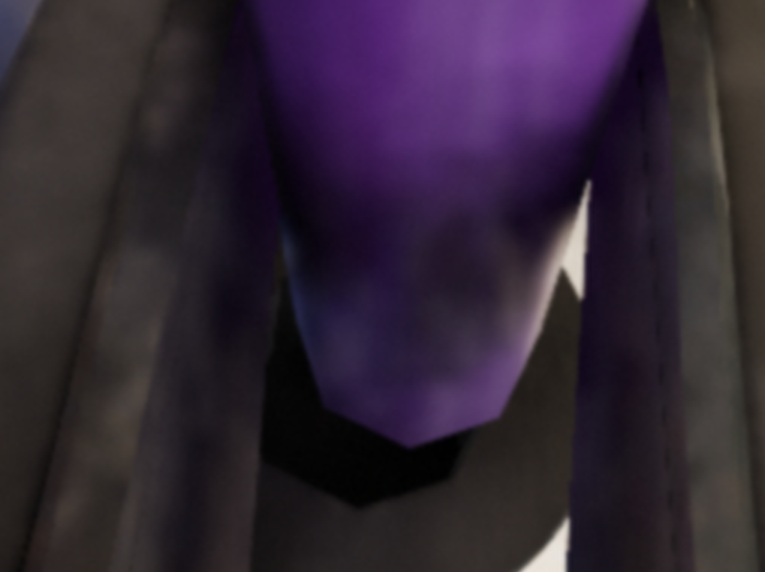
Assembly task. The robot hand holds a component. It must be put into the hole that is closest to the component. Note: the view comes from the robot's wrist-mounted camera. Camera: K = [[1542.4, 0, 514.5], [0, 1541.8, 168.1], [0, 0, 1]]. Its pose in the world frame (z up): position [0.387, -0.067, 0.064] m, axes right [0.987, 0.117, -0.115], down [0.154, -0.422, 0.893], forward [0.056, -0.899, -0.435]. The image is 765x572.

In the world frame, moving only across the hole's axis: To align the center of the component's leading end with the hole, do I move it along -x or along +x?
-x
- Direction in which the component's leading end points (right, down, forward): [-0.08, 0.38, 0.92]
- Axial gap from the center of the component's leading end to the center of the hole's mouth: 4.3 mm
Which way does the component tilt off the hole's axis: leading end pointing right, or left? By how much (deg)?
5° right
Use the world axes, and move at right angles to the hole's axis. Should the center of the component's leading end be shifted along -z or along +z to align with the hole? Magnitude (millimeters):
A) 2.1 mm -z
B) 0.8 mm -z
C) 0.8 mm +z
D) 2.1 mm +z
D
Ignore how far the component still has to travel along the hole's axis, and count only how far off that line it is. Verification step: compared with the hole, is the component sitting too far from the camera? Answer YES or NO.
YES
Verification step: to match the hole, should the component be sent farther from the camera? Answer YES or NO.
NO
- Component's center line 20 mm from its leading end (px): [425, 216]
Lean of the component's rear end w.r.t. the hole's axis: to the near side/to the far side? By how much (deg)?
4° to the near side
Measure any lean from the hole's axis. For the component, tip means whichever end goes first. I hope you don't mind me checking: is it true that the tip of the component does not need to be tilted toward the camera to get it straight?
No
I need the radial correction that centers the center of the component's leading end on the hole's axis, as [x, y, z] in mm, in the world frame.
[-2.4, 0.2, 2.1]
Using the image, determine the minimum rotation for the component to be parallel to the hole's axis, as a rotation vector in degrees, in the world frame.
[-3, 0, -6]
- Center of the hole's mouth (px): [367, 375]
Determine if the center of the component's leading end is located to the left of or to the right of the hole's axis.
Right
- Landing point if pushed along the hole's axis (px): [409, 350]
